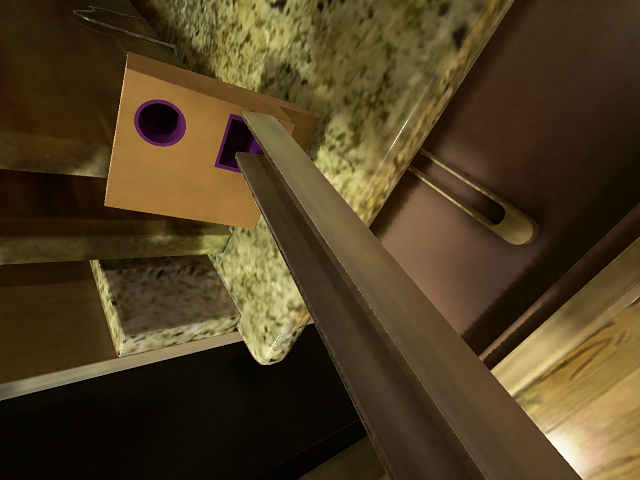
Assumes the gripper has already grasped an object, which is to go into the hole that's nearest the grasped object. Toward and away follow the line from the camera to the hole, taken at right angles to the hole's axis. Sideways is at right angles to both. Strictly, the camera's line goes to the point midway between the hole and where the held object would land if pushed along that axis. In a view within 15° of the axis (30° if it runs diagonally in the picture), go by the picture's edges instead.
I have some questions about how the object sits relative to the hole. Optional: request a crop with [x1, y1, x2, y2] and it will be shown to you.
[160, 40, 340, 220]
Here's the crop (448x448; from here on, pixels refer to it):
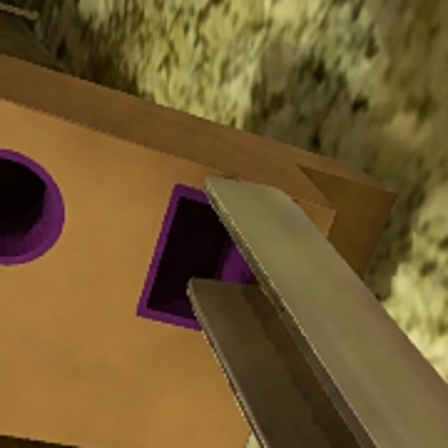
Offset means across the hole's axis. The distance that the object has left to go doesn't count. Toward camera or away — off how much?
4.4 mm toward the camera.
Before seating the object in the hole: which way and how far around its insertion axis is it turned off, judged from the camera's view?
counterclockwise 8.5°
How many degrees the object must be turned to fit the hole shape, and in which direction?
8.5° clockwise
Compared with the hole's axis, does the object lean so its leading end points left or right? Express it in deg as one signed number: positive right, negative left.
-0.3
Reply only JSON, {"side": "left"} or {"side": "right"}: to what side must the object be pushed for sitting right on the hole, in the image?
{"side": "left"}
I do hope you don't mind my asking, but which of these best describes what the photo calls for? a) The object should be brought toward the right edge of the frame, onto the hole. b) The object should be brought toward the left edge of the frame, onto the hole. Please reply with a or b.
b
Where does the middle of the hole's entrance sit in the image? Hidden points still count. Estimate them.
(206, 265)
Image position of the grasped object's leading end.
(232, 238)
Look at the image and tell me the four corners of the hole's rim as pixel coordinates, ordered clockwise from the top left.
(180, 195), (267, 222), (229, 328), (145, 308)
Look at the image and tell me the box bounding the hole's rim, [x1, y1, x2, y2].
[145, 195, 267, 328]
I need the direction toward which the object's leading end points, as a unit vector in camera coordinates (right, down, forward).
[-0.37, -0.58, 0.73]
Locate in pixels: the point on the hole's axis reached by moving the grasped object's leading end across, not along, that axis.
(210, 273)
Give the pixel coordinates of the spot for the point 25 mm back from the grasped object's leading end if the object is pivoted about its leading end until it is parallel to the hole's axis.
(262, 286)
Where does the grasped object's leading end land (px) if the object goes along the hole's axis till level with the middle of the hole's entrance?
(227, 231)
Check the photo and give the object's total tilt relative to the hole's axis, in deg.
0.3°
